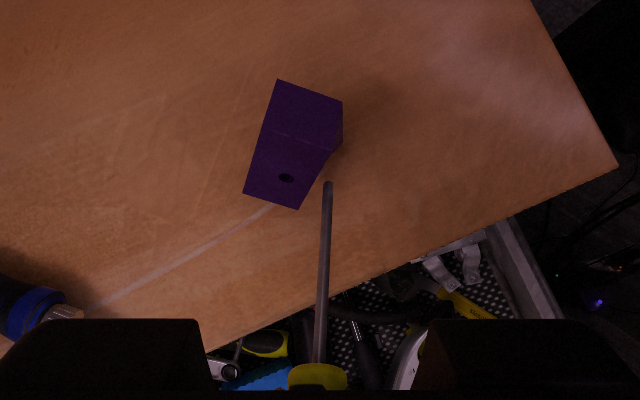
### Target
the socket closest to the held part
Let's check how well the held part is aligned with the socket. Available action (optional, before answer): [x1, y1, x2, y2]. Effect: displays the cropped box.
[220, 110, 410, 300]
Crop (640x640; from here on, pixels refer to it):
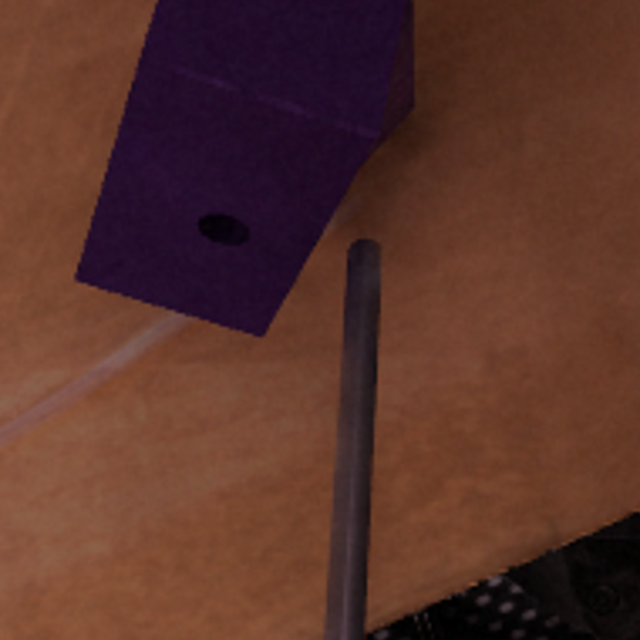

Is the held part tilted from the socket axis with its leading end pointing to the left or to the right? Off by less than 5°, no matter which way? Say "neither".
left

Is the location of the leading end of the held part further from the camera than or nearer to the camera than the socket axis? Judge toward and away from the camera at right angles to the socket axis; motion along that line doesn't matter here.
nearer

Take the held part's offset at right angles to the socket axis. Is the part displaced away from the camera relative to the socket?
No

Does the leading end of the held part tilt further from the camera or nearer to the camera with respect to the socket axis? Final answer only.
further

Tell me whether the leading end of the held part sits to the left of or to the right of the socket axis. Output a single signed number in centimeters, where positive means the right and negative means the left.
1.92

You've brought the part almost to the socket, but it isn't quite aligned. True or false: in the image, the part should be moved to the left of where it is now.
True

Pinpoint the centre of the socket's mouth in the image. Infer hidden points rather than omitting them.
(224, 229)

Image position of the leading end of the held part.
(365, 245)

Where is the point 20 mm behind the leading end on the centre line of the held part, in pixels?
(359, 376)

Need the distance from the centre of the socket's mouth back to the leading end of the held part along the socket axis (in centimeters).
0.16

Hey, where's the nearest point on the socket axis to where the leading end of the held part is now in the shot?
(221, 239)

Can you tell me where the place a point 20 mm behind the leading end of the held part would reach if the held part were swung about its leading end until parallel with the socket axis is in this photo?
(340, 375)

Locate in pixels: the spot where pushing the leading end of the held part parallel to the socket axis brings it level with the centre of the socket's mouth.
(367, 235)
